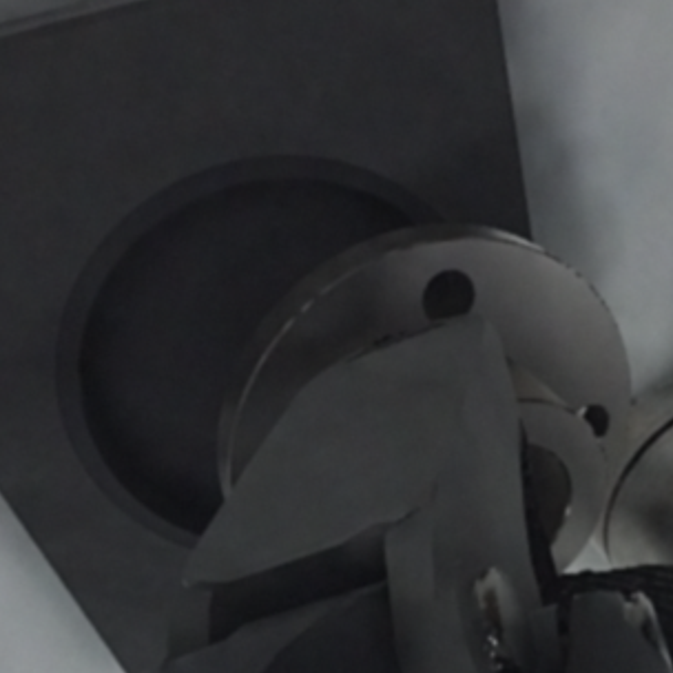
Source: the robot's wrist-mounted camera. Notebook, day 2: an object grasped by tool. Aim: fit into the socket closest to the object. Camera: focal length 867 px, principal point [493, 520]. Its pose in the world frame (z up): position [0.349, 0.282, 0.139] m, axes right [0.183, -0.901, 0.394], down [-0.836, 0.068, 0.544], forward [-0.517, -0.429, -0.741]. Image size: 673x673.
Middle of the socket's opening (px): [297, 384]
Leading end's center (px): [430, 435]
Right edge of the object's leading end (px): [608, 392]
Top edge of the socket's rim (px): [266, 178]
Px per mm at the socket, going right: 6.4
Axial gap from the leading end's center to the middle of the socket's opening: 26.8 mm
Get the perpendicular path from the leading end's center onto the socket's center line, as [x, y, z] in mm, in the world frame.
[-4.9, 12.0, 0.0]
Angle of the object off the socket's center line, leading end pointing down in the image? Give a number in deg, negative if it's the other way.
+1.3
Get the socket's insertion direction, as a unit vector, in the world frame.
[0.00, 0.00, -1.00]
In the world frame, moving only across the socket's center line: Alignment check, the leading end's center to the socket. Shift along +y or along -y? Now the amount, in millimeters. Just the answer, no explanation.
+y, 12.0 mm
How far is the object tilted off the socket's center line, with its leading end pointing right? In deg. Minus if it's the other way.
-2.5
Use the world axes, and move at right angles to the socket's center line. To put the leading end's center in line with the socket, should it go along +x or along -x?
-x
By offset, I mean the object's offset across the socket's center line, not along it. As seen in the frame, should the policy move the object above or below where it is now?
Below
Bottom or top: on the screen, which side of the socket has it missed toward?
top
